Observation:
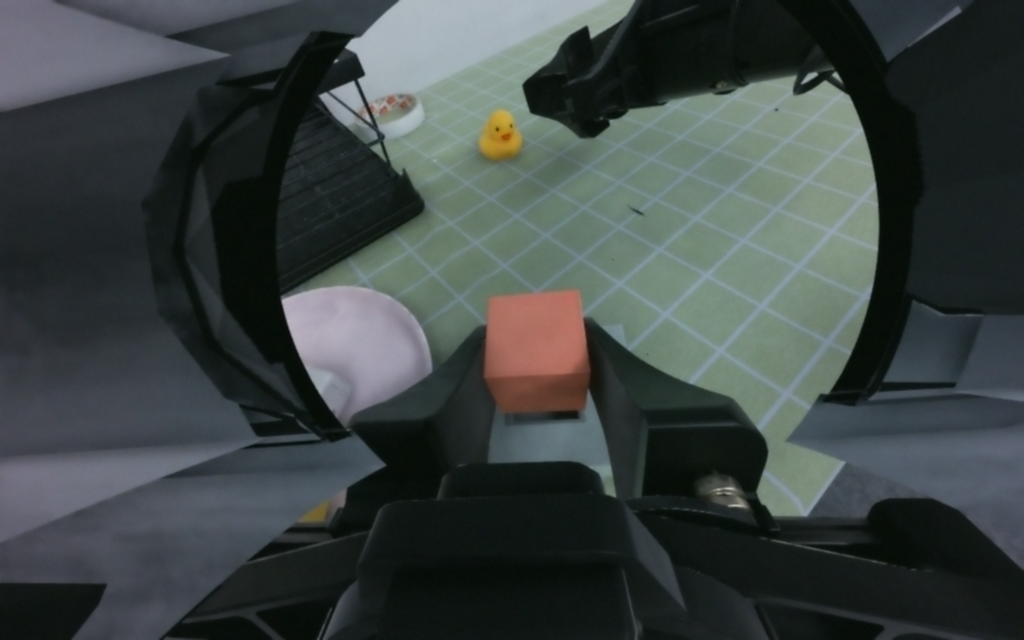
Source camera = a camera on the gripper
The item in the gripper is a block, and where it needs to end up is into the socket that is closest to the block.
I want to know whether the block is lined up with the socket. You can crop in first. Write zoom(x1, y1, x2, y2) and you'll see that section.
zoom(470, 290, 630, 450)
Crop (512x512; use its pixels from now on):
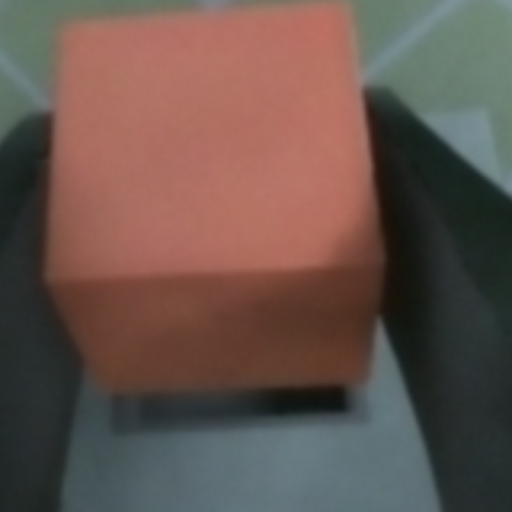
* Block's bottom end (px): (226, 266)
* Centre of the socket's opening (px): (231, 307)
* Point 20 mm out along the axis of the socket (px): (223, 256)
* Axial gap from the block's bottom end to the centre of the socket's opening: 27.6 mm
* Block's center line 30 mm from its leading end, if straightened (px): (209, 159)
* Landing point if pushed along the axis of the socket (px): (237, 336)

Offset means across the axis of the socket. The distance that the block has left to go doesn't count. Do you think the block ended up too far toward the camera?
Yes
